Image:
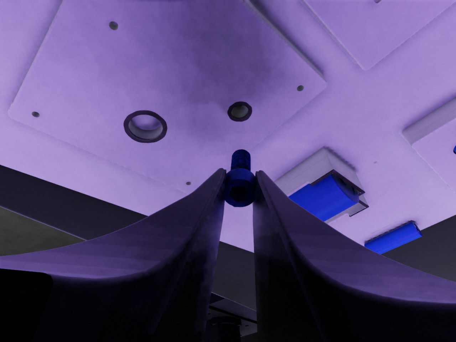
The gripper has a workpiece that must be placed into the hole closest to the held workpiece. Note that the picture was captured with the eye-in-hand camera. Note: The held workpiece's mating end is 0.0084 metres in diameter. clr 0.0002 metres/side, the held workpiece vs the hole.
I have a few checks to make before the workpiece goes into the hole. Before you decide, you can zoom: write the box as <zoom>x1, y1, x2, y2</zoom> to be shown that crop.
<zoom>160, 80, 320, 240</zoom>
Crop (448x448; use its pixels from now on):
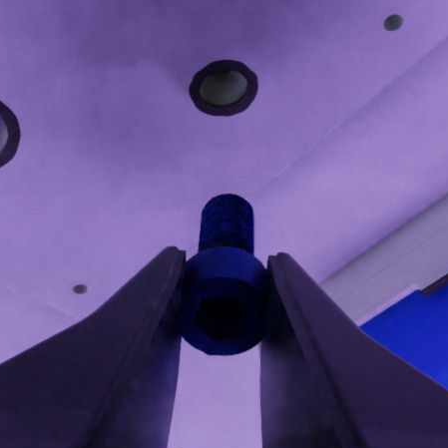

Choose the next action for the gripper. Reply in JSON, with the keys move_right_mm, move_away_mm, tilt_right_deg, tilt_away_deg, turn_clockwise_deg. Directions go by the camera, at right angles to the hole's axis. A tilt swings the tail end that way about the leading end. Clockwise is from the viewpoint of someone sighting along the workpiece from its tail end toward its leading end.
{"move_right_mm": 3.5, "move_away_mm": 0.8, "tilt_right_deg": 6, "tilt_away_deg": 19, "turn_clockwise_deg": 0}

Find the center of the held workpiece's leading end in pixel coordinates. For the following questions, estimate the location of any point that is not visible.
x=227, y=215

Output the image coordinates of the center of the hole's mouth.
x=223, y=89

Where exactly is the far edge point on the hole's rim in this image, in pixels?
x=227, y=107

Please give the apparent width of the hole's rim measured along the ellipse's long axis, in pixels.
48 px

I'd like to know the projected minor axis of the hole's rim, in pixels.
38 px

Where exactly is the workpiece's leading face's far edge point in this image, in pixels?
x=231, y=237

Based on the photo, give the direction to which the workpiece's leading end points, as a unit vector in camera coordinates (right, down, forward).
[0.06, -0.52, 0.85]

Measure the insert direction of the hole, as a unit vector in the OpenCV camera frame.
[-0.11, -0.75, 0.65]

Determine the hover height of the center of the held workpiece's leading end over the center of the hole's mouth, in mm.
31.8 mm

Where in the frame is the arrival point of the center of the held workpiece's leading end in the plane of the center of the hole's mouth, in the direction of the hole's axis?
x=204, y=89
